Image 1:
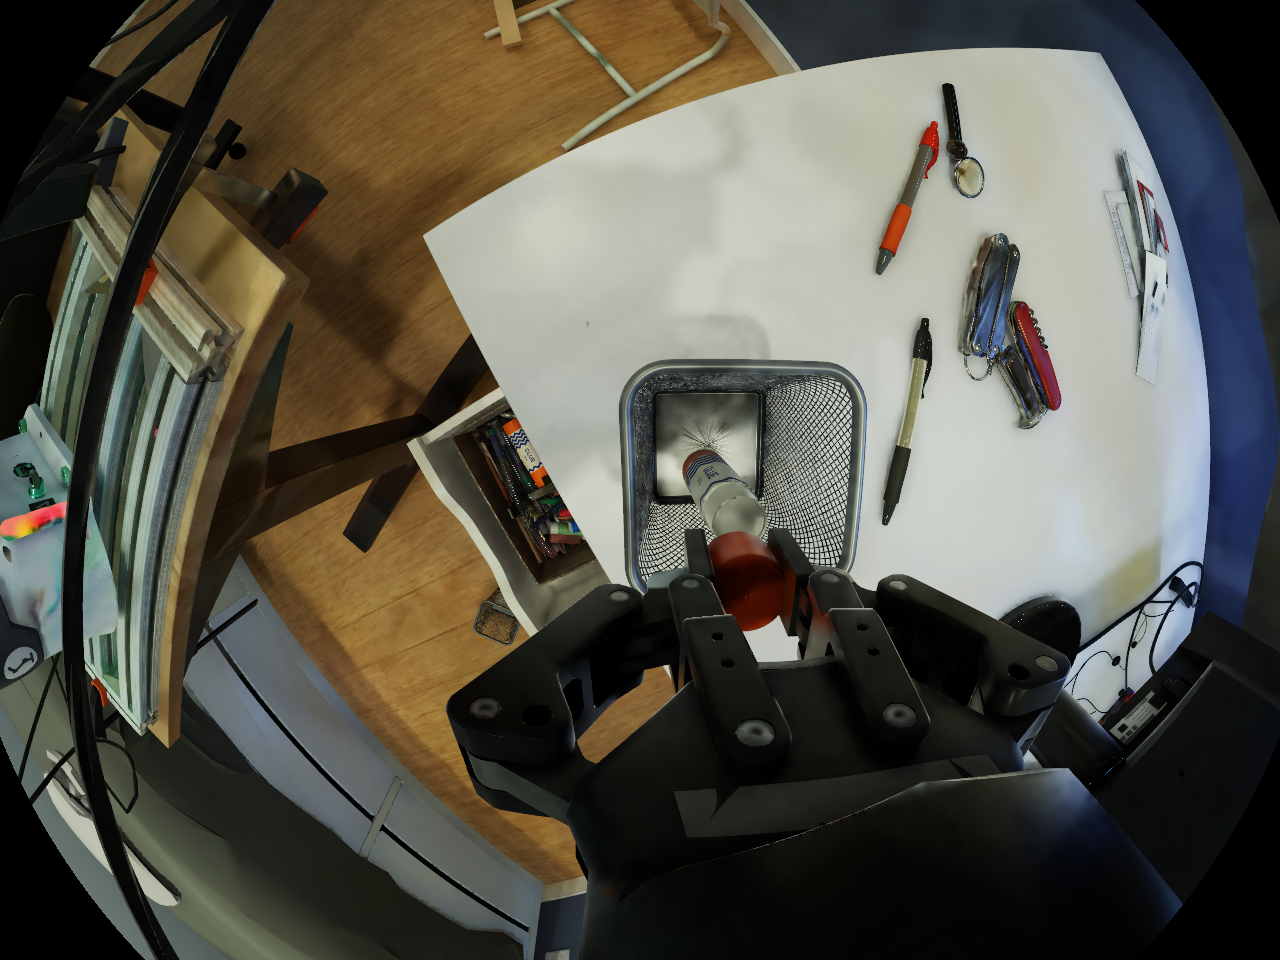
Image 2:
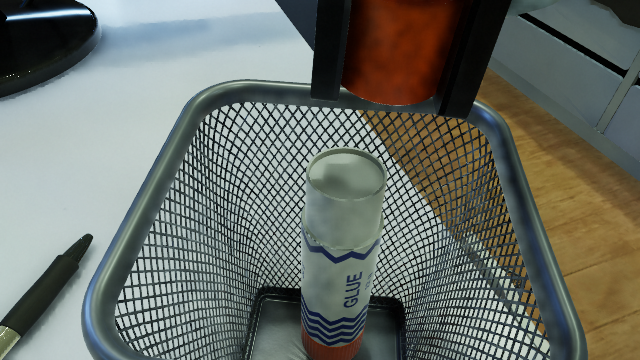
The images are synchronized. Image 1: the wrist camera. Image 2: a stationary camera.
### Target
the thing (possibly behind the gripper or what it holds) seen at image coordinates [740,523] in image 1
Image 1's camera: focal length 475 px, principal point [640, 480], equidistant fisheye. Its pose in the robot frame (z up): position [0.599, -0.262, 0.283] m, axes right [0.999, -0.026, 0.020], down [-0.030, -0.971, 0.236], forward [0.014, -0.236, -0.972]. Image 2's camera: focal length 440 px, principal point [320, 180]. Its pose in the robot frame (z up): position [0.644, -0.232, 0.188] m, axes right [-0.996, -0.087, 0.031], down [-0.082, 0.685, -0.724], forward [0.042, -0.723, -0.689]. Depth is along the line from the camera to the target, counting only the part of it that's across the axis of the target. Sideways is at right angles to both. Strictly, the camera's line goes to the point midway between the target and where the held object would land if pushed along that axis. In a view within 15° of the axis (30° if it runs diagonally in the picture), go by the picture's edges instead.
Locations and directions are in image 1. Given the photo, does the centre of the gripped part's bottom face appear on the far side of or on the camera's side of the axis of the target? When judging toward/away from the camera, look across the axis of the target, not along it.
Far side
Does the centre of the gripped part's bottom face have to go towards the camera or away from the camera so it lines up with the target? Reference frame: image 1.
Towards
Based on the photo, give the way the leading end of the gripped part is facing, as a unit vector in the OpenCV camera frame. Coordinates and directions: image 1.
[0.03, -0.20, 0.98]
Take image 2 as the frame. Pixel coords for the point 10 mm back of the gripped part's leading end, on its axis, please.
[394, 37]
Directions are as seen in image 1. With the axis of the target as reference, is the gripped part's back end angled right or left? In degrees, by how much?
1.2° left
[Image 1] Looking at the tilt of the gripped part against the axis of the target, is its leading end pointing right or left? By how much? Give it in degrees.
1.2° right
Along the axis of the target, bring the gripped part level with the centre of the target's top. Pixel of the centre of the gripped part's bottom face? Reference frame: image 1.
[721, 538]
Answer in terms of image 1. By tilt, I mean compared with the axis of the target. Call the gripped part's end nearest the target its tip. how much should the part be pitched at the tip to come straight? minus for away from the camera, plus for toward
+3.5°
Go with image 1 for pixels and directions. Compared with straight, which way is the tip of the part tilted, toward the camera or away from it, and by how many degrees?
Away from the camera, 3.5°
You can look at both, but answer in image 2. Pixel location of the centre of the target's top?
[346, 172]
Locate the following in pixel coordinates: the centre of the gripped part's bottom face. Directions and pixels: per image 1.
[735, 567]
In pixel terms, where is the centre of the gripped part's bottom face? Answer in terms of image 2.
[386, 73]
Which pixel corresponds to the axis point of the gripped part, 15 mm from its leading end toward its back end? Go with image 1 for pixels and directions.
[743, 583]
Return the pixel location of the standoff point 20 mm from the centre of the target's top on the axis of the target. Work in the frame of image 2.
[352, 114]
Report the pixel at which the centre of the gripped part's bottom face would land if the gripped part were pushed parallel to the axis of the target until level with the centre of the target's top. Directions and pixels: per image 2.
[373, 160]
